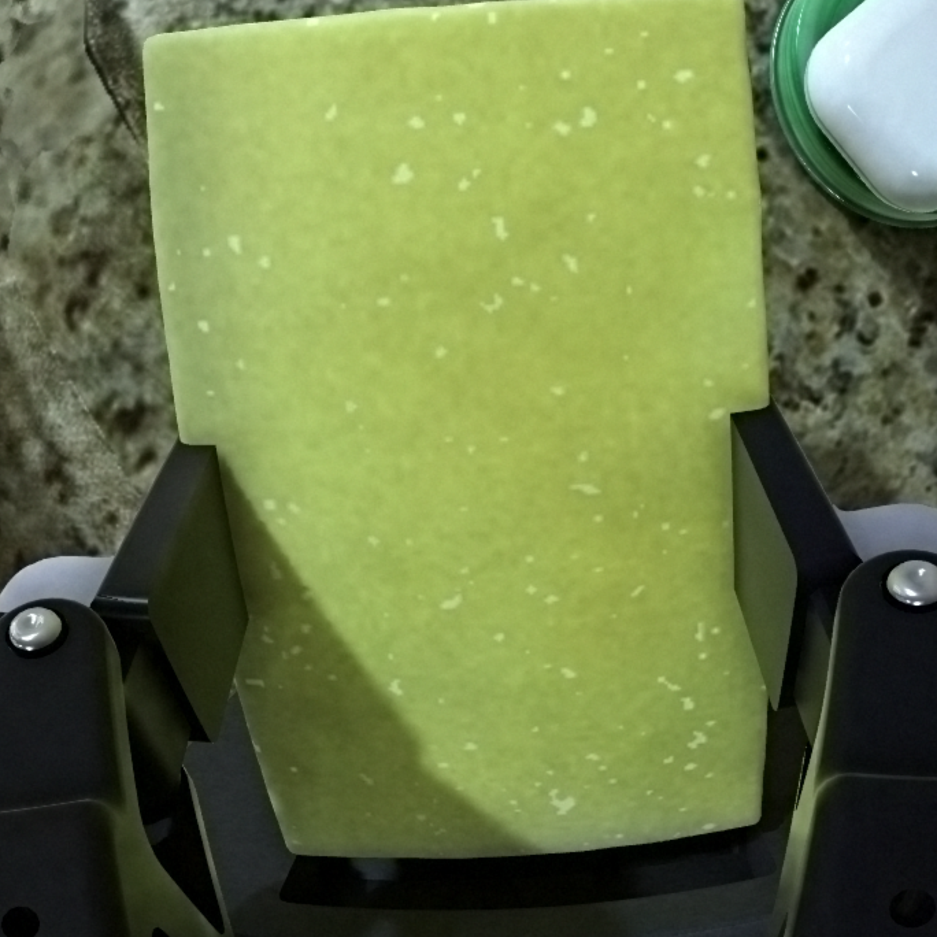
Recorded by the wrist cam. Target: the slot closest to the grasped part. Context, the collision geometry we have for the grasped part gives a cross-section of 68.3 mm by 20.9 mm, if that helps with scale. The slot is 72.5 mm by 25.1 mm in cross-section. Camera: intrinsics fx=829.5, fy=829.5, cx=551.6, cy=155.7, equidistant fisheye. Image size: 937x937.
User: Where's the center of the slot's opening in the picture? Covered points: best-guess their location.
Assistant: (525, 860)

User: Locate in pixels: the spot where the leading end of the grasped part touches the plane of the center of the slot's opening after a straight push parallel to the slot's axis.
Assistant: (527, 859)

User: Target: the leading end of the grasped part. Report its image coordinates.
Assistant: (521, 814)

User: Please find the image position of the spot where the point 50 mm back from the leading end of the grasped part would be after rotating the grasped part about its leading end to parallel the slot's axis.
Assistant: (487, 514)

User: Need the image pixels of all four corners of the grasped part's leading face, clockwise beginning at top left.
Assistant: (312, 775), (730, 747), (763, 828), (287, 859)

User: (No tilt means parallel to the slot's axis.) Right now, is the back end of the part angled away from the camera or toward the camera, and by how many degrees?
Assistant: Toward the camera, 11 degrees

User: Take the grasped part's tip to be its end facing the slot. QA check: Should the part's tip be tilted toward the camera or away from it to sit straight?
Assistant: The tip should be tilted 11° toward the camera.

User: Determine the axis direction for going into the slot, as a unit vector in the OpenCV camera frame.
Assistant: [0.09, 0.98, -0.20]

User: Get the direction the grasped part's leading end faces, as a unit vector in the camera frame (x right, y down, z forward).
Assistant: [0.08, 1.00, 0.00]

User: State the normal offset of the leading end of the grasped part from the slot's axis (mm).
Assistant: 0.5 mm
